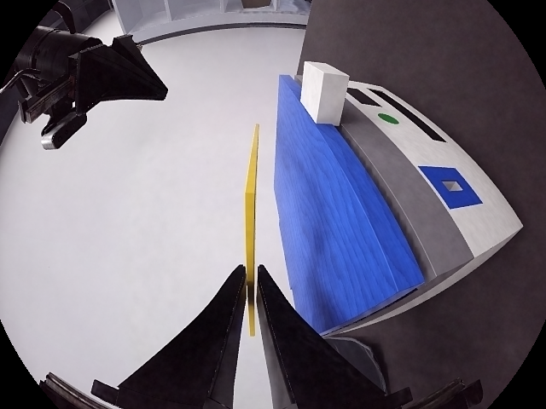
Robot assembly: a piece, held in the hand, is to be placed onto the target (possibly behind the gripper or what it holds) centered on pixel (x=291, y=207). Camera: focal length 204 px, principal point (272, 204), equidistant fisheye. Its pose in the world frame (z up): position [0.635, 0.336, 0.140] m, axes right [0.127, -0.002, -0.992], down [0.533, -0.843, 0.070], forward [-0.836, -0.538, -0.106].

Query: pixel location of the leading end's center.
(255, 212)
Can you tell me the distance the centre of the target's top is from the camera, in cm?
15.1 cm
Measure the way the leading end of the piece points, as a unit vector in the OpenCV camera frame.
[1.00, 0.03, 0.08]
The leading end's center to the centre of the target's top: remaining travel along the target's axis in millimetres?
27 mm
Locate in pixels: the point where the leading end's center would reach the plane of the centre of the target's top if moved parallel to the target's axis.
(292, 209)
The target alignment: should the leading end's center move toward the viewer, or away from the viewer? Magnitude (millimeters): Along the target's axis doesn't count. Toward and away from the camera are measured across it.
Can't tell exactly from this view: probably between 5 mm toward and 11 mm away. I'd look again from closer, or from another side.
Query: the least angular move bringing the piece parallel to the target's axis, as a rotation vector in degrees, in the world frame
[4, 4, 0]
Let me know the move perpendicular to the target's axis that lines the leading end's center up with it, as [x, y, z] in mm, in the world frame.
[-1.6, 1.1, 0.0]
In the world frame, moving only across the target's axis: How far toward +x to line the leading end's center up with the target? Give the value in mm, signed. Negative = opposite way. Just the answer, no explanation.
-2
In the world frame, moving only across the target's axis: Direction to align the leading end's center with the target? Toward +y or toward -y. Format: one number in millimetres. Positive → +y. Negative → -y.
1
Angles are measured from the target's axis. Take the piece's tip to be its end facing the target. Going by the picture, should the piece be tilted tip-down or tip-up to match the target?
tip-up
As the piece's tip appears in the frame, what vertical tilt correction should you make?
Tip tilted up
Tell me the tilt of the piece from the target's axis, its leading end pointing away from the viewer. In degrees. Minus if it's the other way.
-1
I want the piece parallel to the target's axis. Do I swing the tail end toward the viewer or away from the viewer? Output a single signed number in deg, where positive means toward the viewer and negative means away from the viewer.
1
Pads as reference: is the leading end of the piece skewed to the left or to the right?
right
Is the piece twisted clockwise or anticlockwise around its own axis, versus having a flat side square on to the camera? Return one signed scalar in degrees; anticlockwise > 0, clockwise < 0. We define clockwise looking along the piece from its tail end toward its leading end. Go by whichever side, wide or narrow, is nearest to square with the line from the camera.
-33
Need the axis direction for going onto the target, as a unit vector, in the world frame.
[0.00, 0.00, -1.00]
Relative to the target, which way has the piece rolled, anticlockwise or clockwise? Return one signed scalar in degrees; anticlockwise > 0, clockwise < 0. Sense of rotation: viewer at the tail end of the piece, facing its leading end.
17
